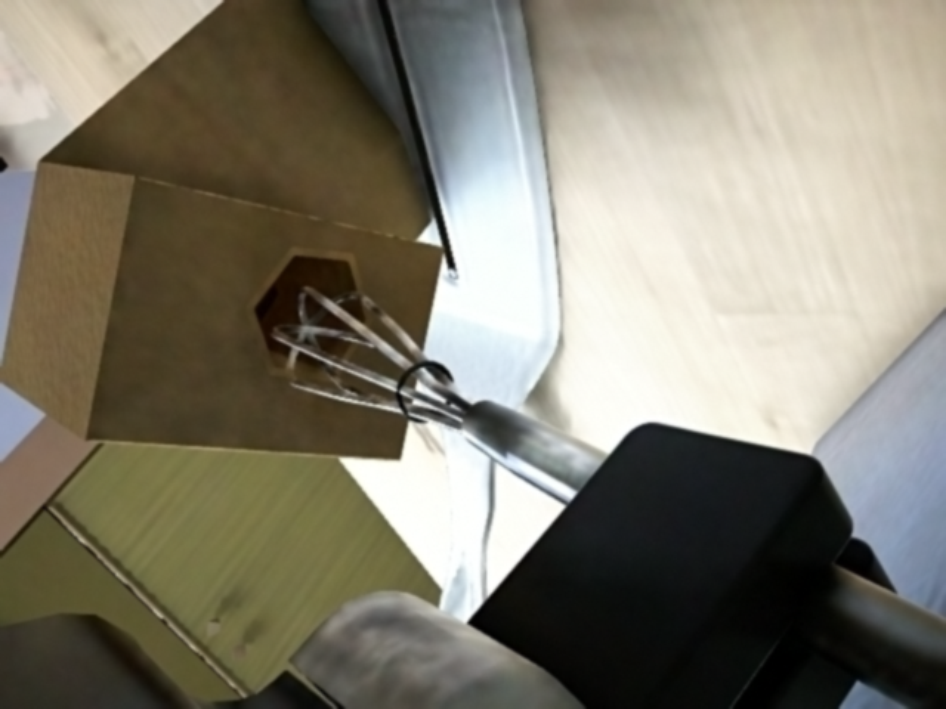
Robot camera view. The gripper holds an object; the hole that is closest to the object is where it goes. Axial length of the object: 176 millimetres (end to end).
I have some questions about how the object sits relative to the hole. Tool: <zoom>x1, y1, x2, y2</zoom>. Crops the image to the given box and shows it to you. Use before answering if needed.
<zoom>150, 120, 590, 560</zoom>
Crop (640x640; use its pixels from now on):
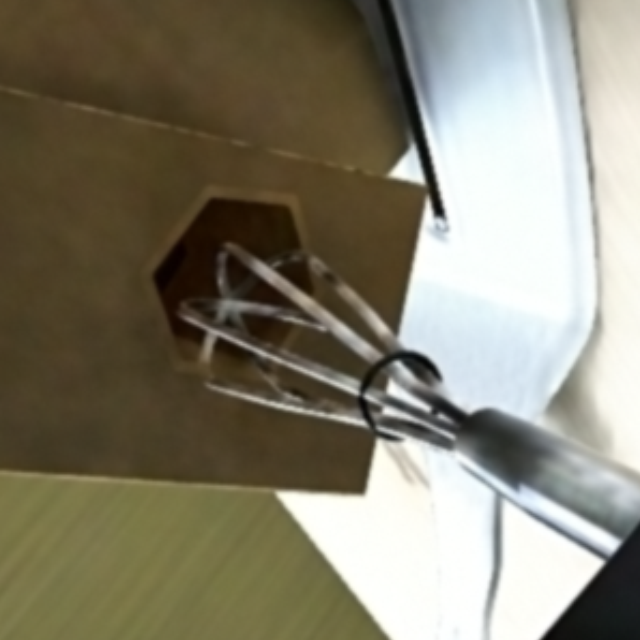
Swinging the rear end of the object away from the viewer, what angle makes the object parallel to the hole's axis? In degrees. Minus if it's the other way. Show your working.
Leading end at [225, 303]
50 mm back along its center line: [408, 401]
If it were straight, that would be at [494, 391]
The difference has a component of 72.4 px toward the viewer
At about 8.26 px/mm, that's 72.4 / 8.26 = 8.8 mm
Its rear end leans asin(8.8 / 50) = 10° that way, so its leading end points away from the viewer
Final answer: 10
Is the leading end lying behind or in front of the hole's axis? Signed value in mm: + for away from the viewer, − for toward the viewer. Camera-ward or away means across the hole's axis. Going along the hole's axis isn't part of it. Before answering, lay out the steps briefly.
Leading end at [225, 303], hole at [237, 284]
Gap along the axis ≈ 0.6 mm
Pushed straight in, it lands at [223, 303]
Its miss has a component of 8.0 px toward the viewer
Scale that way ≈ 7.27 px/mm
Offset = 8.0 / 7.27 = 1.1 mm
Final answer: -1.1
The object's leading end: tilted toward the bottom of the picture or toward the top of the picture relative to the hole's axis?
up
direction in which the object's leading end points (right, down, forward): [-0.47, -0.20, 0.86]
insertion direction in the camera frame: [-0.62, -0.18, 0.76]
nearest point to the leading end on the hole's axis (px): [240, 285]
